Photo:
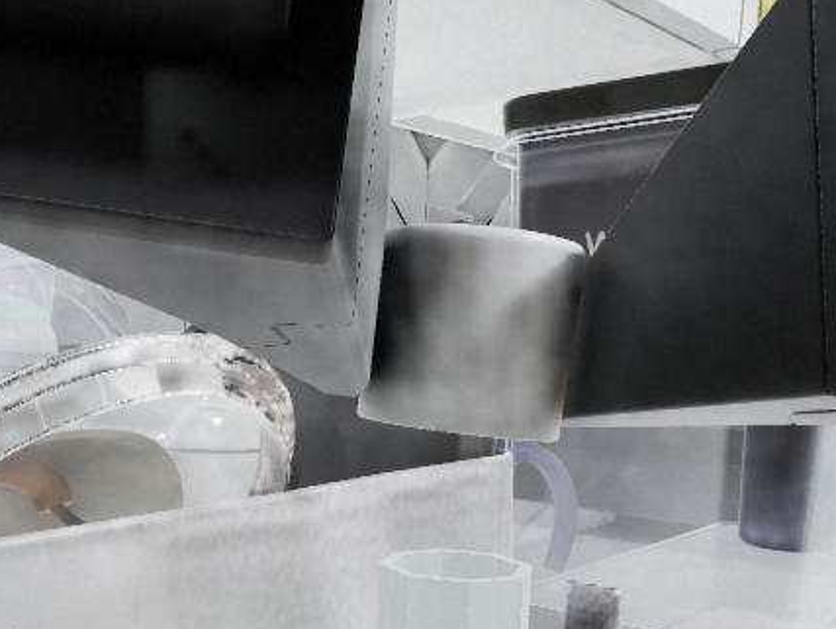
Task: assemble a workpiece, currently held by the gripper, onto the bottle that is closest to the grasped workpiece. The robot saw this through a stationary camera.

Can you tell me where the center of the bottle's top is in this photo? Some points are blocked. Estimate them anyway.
(455, 564)

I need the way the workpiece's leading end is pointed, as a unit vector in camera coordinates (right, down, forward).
[-0.12, 0.98, 0.17]

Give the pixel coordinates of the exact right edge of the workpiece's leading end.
(557, 440)

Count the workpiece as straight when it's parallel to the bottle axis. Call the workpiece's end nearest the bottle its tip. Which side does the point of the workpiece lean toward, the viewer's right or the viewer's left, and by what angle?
The viewer's left, 6°

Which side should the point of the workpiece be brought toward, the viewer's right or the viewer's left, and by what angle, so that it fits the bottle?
The viewer's right, 6°

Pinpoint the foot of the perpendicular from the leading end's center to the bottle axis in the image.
(462, 428)

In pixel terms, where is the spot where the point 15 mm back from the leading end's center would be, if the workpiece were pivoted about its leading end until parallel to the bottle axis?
(462, 294)

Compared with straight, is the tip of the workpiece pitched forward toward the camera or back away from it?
The tip is pitched forward toward the camera.

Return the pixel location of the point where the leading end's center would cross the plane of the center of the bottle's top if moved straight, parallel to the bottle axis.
(449, 564)

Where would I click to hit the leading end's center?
(455, 427)

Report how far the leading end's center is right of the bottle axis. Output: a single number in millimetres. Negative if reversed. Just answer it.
-0.8

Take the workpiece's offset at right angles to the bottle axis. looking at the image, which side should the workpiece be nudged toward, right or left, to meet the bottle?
right
